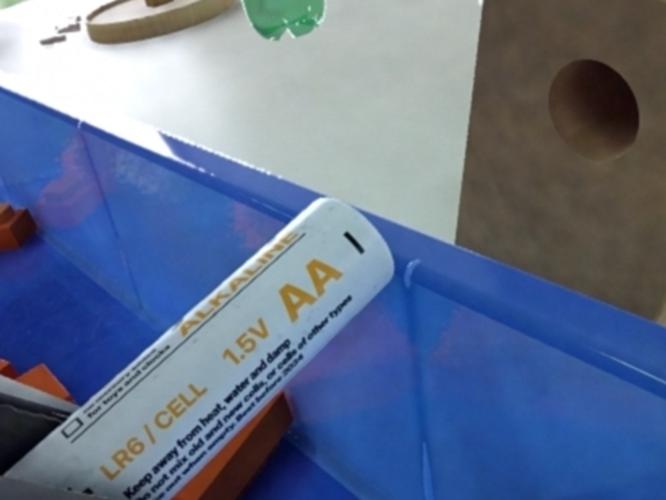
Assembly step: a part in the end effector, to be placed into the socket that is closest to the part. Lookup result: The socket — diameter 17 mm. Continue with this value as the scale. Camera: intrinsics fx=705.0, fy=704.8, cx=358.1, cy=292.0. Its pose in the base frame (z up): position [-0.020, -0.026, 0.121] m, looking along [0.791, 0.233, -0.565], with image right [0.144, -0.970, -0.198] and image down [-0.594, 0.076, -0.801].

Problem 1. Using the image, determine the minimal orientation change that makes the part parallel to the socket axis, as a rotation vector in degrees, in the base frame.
[7, 8, -5]
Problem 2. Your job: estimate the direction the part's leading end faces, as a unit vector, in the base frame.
[0.78, -0.60, 0.18]
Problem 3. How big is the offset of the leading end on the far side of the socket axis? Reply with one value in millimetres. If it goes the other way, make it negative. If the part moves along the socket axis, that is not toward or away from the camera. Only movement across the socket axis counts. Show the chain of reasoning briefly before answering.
Leading end at (355, 238), socket at (591, 111)
Gap along the axis ≈ 48.5 mm
Pushed straight in, it lands at (587, 99)
Its miss has a component of 2.4 px towards the camera
Scale that way ≈ 5.03 px/mm
Offset = 2.4 / 5.03 = 0.5 mm
=> -0.5
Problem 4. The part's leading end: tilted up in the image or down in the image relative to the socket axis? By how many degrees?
Up, 11°
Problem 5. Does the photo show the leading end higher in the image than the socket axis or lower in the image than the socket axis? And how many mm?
Higher, 2.1 mm
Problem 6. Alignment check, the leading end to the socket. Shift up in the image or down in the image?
Down
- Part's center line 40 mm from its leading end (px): (112, 466)
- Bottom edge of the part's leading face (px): (391, 278)
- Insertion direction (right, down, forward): [0.76, -0.49, 0.43]
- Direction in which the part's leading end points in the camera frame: [0.66, -0.65, 0.38]
